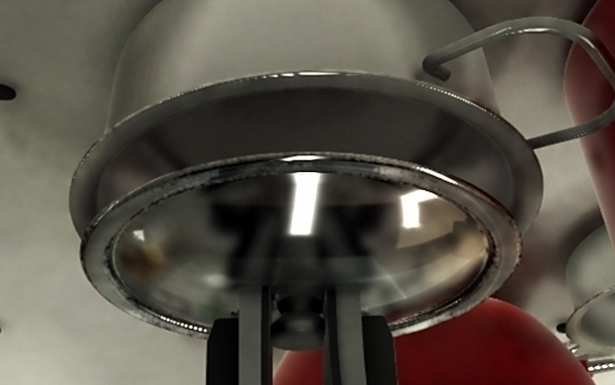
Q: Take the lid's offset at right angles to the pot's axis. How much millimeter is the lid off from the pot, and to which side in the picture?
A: 1.5 mm to the left
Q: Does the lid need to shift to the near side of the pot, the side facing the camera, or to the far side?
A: near
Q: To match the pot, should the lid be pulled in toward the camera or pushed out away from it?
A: Pulled in
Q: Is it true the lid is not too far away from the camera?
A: No
